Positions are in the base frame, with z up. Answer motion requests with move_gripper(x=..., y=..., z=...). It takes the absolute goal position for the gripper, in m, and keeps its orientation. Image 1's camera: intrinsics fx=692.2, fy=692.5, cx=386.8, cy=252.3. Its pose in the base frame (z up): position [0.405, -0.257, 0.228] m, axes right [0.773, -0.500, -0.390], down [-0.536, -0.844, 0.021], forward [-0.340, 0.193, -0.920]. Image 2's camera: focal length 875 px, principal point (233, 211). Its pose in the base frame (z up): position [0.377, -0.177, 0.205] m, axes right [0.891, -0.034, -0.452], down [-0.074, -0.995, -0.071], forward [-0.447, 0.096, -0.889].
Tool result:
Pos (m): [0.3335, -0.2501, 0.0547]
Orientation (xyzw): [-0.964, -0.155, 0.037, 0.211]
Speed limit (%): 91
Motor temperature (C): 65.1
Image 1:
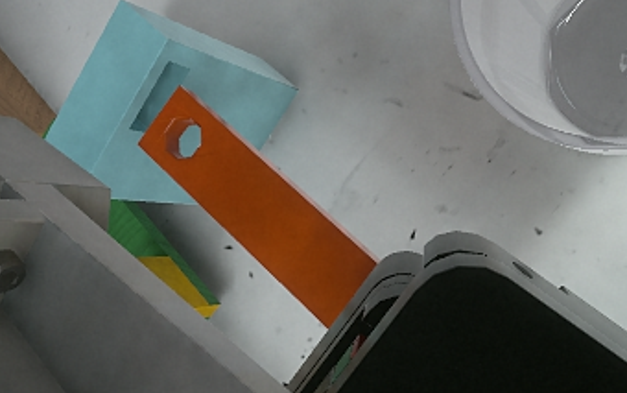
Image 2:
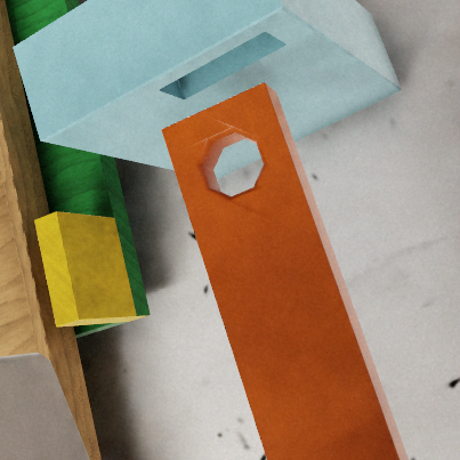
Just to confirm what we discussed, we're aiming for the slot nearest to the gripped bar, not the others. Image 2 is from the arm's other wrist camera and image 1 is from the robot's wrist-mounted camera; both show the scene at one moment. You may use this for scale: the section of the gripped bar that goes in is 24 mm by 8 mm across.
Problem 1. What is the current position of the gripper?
[0.3335, -0.2501, 0.0547]

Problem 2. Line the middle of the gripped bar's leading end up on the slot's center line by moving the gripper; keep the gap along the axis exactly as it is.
move_gripper(x=0.3349, y=-0.2496, z=0.0484)
